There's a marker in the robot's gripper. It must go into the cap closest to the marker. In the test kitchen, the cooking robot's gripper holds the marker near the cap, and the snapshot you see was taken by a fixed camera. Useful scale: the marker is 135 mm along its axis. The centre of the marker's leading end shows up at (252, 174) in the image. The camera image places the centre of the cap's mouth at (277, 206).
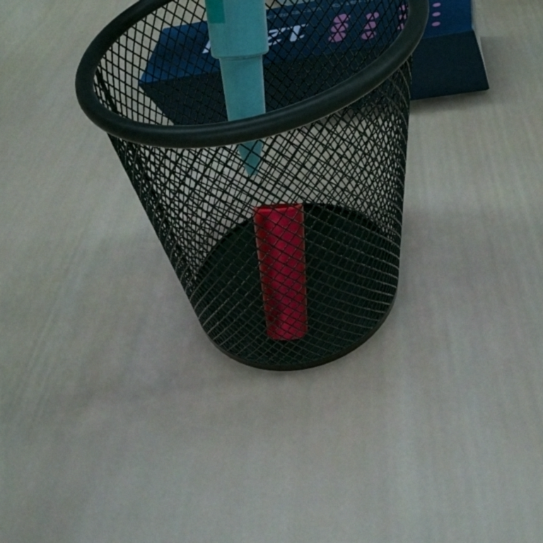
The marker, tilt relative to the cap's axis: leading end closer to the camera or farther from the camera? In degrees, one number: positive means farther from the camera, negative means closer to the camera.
15
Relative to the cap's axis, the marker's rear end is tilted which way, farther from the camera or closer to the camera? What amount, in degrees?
15° closer
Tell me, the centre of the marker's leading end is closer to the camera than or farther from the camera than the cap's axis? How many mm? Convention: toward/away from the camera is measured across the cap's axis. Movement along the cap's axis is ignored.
Hard to tell from this view: probably between 15 mm closer and 3 mm closer. A closer look or another angle would help.
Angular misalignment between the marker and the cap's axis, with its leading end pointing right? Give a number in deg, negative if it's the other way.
1
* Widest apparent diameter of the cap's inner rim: 43 px
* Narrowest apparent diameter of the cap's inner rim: 5 px
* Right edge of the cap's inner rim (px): (299, 204)
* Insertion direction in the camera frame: [0.08, 0.97, 0.23]
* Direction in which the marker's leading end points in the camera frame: [0.08, 0.87, 0.48]
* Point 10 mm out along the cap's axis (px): (275, 175)
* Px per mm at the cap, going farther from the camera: 0.4
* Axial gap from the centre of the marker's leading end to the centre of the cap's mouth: 11 mm
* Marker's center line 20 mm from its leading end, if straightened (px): (246, 107)
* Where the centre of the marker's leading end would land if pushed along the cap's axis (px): (255, 209)
